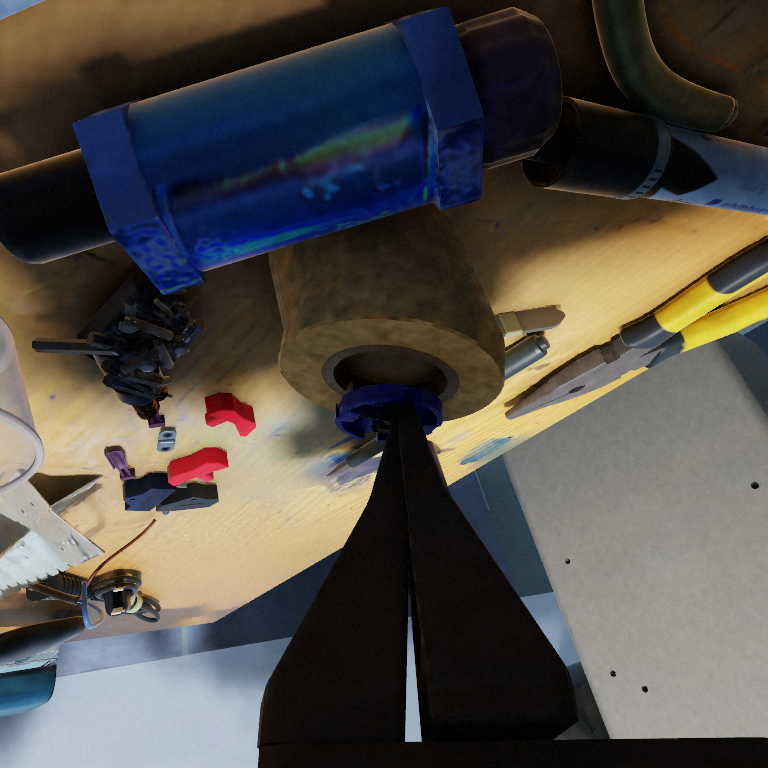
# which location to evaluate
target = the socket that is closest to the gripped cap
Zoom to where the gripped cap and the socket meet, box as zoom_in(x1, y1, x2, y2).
zoom_in(320, 300, 520, 500)
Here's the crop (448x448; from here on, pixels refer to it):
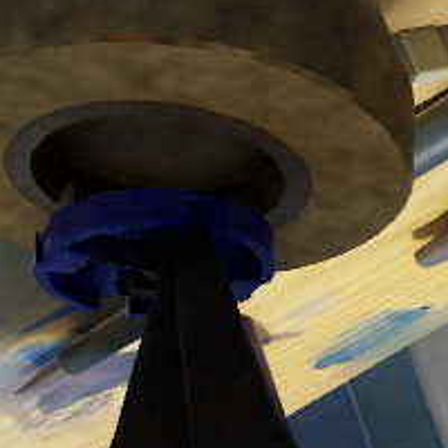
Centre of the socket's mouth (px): (156, 179)
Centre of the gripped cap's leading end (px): (153, 204)
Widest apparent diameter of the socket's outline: 256 px
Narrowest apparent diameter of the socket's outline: 117 px
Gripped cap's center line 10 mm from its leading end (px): (154, 283)
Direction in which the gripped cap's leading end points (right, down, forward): [-0.01, -0.89, 0.46]
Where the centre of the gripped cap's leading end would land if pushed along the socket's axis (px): (155, 181)

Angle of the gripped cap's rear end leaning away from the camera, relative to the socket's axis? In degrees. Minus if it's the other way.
-1

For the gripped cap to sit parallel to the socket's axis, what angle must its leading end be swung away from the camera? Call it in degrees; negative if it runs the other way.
-1

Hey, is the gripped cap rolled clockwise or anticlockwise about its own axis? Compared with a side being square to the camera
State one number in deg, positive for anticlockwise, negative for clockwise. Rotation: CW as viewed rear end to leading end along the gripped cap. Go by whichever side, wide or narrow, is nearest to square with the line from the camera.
-24
